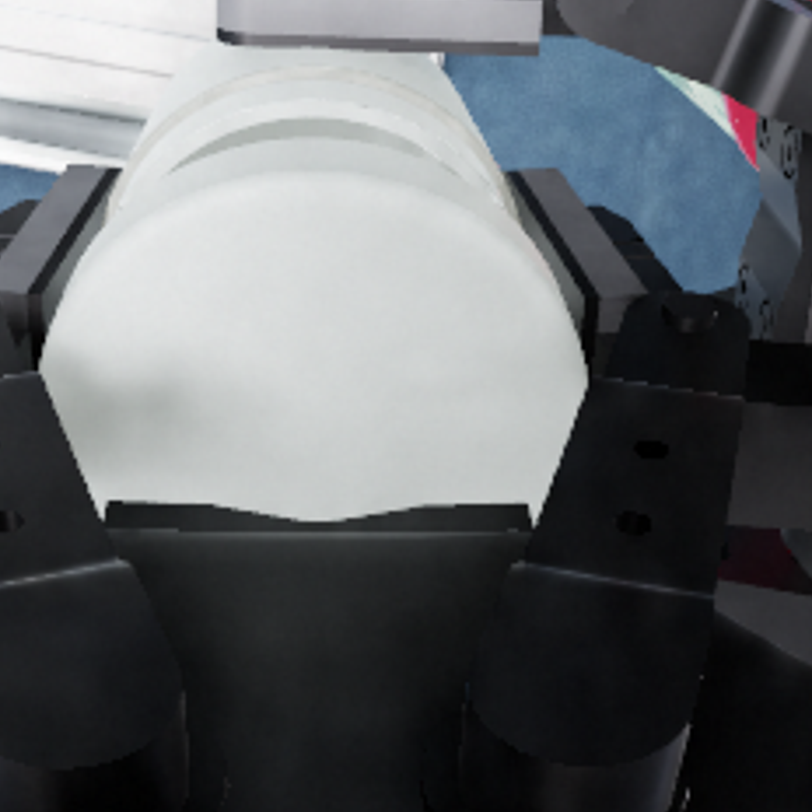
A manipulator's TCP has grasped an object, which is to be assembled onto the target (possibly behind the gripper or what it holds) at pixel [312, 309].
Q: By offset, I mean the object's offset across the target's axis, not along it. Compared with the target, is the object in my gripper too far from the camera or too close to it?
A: It's too far from the camera.
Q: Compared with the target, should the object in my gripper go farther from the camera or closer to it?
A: It should go closer to the camera.
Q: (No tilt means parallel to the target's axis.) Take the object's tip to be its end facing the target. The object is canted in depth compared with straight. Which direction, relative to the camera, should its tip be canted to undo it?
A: Away from the camera
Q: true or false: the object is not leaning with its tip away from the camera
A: true
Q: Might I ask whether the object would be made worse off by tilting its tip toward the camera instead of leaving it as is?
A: Yes
